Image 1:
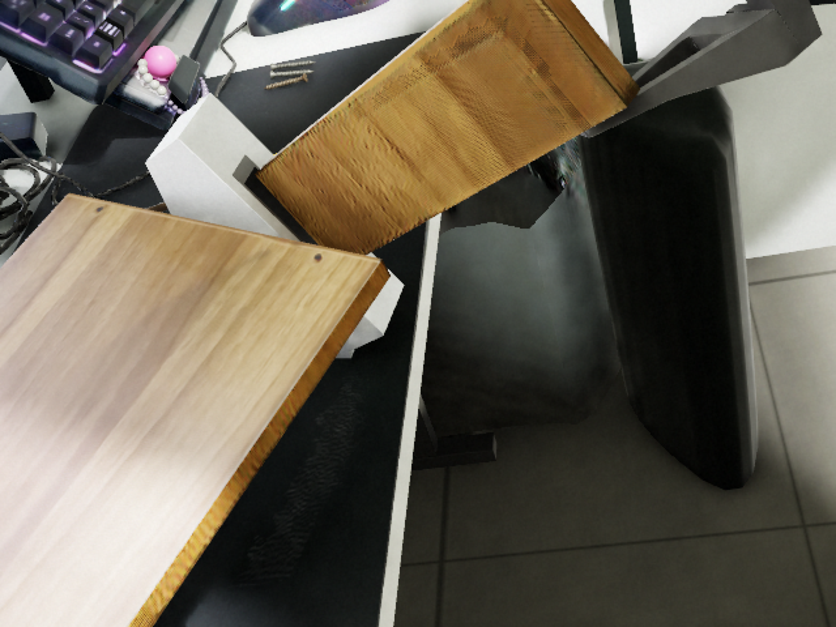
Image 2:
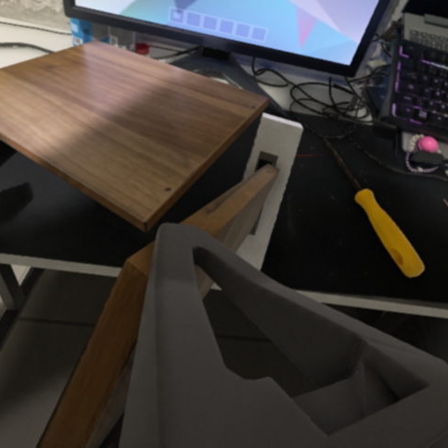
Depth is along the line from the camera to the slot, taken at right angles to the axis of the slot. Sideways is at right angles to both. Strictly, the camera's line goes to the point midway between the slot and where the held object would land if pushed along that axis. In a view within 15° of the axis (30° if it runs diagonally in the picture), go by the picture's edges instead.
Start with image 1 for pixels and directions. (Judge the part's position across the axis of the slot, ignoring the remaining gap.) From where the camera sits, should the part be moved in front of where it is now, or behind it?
in front
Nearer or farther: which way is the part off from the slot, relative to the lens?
Farther
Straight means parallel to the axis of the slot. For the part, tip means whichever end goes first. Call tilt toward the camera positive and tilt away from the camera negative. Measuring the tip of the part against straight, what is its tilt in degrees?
-14°
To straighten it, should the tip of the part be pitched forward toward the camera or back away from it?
The tip should be pitched forward toward the camera.
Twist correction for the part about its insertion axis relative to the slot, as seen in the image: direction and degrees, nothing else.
counterclockwise 9°
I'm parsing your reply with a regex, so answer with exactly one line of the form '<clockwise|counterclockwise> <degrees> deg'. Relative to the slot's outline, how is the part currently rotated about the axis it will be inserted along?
clockwise 9 deg
